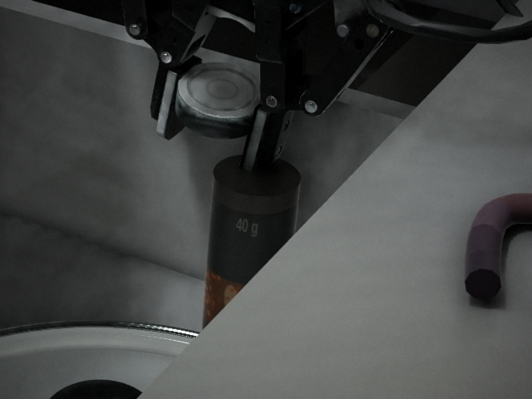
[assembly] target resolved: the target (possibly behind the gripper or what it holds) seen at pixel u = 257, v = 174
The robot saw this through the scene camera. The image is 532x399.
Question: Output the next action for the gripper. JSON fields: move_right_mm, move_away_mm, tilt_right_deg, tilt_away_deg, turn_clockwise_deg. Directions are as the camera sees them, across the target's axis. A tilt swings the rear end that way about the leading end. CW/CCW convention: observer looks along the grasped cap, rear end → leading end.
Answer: {"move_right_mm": 19.9, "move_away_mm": -18.2, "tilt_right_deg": -3, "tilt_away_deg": 12, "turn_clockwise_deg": 0}
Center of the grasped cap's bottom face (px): (218, 110)
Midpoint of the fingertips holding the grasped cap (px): (211, 152)
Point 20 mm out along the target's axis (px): (260, 135)
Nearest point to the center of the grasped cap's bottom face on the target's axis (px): (261, 132)
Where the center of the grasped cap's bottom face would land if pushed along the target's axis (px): (215, 152)
